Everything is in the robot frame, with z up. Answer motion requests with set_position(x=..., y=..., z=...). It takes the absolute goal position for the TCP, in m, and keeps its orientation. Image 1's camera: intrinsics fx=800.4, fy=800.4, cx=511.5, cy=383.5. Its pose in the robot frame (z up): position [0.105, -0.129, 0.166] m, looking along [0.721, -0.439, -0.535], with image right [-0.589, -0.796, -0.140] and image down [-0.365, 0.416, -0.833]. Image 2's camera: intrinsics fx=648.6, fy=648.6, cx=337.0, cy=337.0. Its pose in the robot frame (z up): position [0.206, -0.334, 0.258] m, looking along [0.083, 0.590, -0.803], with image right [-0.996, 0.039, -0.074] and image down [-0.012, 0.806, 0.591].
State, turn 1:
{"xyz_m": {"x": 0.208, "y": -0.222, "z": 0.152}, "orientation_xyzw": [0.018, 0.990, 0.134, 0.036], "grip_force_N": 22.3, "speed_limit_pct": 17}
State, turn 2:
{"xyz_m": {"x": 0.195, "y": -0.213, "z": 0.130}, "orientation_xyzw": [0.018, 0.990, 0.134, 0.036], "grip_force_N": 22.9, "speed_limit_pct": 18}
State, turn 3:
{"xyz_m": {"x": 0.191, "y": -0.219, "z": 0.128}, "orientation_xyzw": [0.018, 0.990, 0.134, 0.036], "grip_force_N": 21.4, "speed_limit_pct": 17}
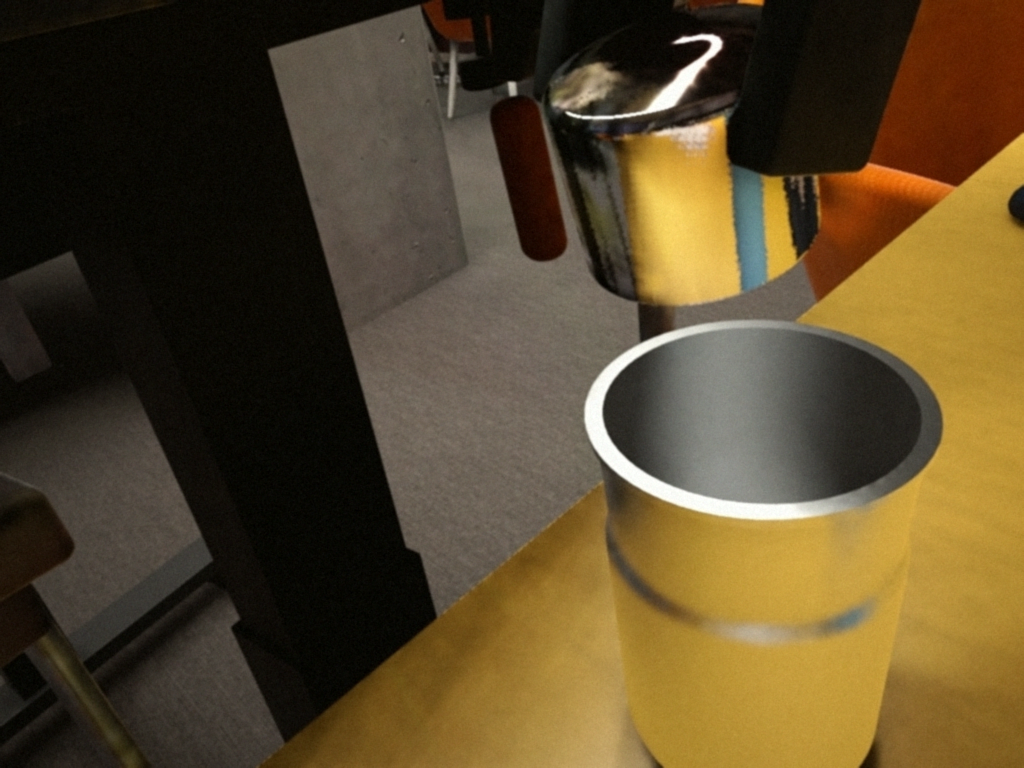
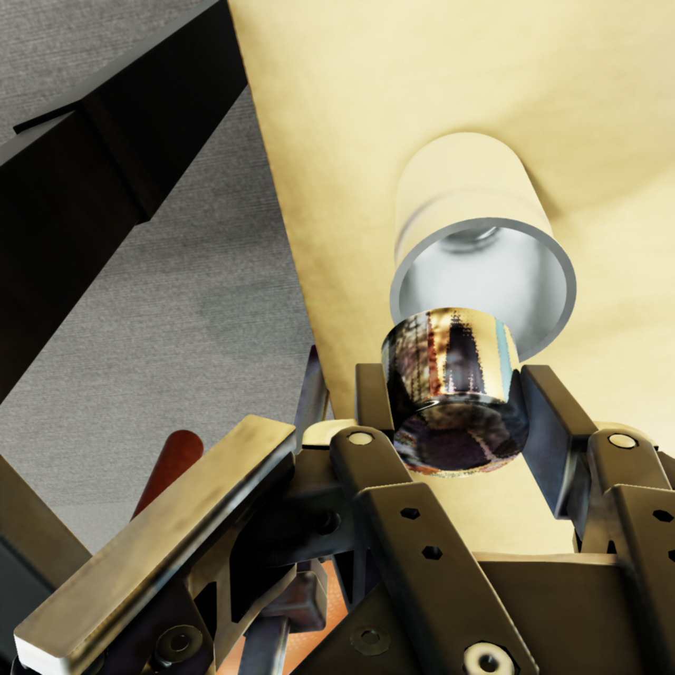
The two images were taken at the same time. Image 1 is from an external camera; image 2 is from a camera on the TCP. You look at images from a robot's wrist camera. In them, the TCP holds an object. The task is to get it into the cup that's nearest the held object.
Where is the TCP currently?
{"x": 0.191, "y": -0.219, "z": 0.128}

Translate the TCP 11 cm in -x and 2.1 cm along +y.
set_position(x=0.081, y=-0.198, z=0.128)

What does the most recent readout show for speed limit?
17%
